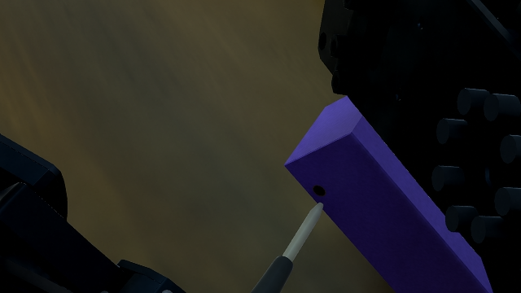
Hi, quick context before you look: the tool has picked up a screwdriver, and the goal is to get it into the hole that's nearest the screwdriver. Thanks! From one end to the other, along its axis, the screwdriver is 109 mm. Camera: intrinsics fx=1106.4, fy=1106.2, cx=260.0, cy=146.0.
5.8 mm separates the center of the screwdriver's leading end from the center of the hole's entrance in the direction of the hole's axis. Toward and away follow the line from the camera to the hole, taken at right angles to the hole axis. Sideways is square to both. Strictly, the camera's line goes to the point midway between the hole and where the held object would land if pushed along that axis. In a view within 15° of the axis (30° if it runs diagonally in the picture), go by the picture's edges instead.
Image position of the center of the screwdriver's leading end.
[320, 204]
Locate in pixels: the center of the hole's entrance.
[319, 190]
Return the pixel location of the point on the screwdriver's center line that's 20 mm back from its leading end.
[300, 237]
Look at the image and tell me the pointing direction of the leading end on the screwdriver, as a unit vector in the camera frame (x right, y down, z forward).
[0.45, -0.63, 0.63]
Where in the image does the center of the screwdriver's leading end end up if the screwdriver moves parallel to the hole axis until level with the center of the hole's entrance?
[326, 195]
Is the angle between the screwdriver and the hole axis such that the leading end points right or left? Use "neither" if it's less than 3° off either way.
neither
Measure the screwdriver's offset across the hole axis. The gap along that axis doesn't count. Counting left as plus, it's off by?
-3.8 mm
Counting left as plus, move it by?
3.8 mm
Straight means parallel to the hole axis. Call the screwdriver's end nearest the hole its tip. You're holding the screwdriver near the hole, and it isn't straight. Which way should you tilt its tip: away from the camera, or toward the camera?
away
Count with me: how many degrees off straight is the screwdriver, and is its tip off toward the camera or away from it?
2 degrees, toward the camera.
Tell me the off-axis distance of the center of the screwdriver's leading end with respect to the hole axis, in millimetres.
3.8
